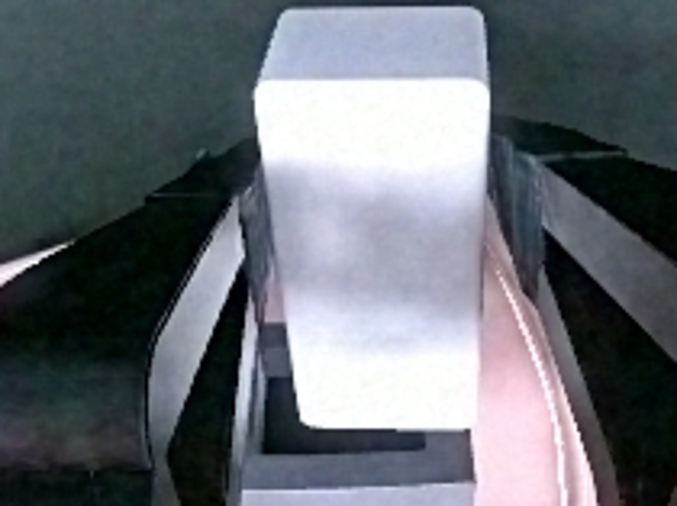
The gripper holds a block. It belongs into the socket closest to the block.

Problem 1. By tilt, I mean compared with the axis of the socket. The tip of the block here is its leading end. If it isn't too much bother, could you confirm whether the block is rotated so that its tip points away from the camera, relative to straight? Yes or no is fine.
No
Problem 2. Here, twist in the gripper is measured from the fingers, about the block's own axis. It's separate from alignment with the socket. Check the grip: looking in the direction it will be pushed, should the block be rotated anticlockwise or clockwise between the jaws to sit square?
It should be rotated anticlockwise between the jaws.
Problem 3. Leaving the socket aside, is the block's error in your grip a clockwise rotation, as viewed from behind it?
Yes
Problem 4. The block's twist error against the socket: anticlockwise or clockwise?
The twist error is clockwise.
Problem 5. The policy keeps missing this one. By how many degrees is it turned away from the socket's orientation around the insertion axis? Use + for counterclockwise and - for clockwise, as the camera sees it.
-5°
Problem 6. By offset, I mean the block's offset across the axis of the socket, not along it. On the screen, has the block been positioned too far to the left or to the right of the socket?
It has been positioned too far to the right.
